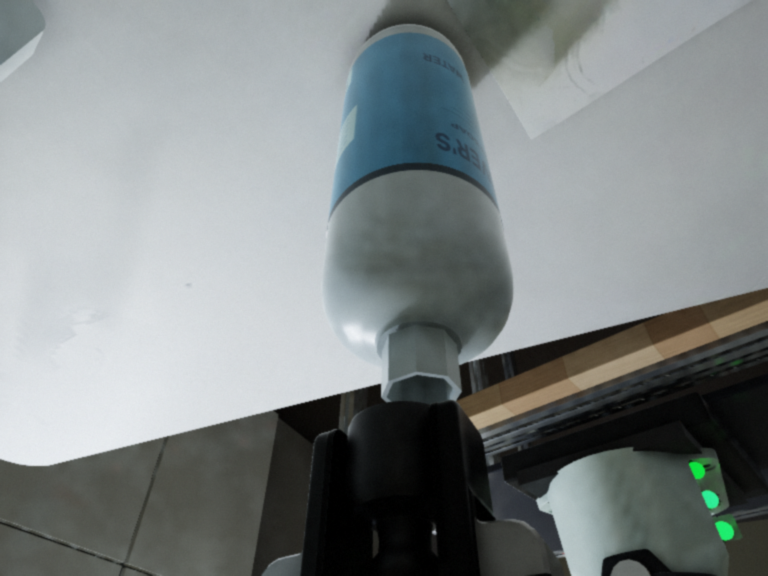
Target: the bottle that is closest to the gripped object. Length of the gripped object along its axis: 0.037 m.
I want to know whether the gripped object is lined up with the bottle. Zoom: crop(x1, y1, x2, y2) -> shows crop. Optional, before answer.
crop(200, 186, 590, 576)
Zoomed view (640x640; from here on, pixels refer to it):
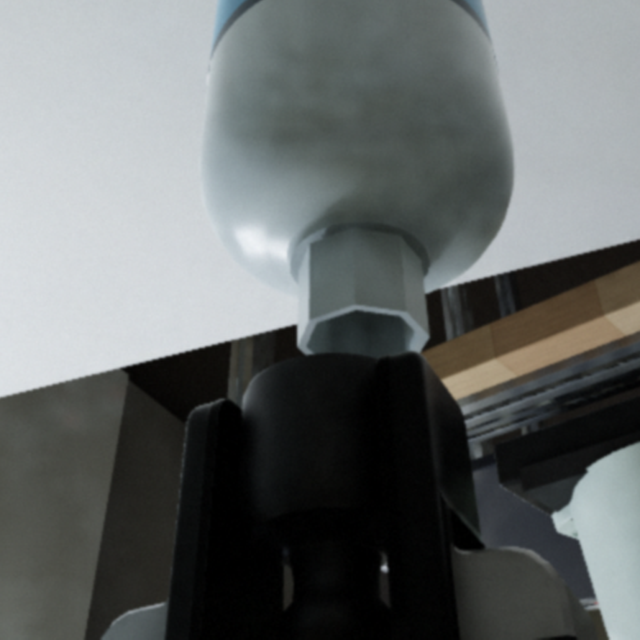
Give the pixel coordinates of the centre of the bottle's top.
[362, 342]
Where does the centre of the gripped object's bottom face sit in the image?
[331, 395]
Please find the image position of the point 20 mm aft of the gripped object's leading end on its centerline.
[335, 524]
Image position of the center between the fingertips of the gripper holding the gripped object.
[327, 405]
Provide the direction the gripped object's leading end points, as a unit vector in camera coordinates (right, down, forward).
[0.00, -0.73, 0.69]
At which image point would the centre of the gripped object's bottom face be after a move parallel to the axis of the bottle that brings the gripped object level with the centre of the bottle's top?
[330, 329]
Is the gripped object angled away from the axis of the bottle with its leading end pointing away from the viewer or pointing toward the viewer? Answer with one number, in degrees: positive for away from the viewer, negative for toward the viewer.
0
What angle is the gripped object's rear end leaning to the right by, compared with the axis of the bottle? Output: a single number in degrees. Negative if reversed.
1
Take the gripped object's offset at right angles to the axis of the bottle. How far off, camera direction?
4.2 mm too close to the camera.
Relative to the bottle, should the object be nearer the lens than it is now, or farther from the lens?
Farther
